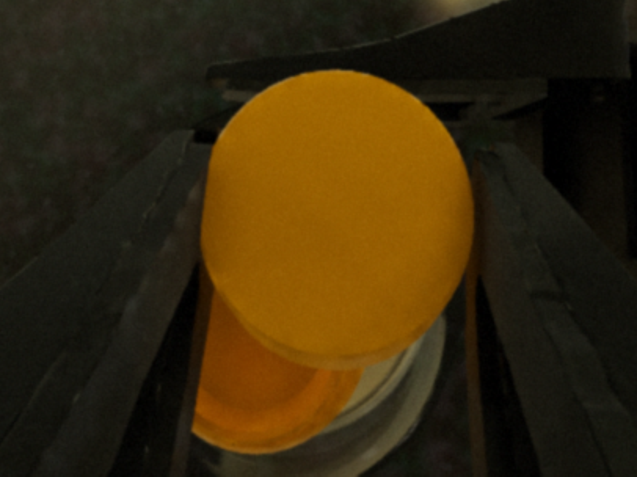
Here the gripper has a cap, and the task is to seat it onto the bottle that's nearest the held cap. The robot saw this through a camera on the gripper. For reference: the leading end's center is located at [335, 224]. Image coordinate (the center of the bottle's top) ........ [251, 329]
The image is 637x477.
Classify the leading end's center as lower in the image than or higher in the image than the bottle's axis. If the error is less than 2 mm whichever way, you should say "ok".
higher

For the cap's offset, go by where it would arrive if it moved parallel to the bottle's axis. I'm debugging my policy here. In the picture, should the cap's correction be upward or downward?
Downward

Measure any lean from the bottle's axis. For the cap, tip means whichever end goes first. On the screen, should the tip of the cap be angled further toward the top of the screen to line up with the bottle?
Yes

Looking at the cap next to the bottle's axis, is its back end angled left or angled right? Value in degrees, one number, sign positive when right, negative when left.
-1

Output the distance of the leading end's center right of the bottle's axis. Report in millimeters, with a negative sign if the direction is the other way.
+10

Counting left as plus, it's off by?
-10 mm
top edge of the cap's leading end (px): [334, 100]
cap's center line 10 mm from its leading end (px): [334, 206]

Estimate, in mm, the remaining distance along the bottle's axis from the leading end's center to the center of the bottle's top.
Hard to tell when looking along the axis: about 7 to 20 mm. A side view would help.
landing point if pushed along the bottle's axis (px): [333, 224]
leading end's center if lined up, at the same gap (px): [242, 344]
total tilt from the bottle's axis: 10°
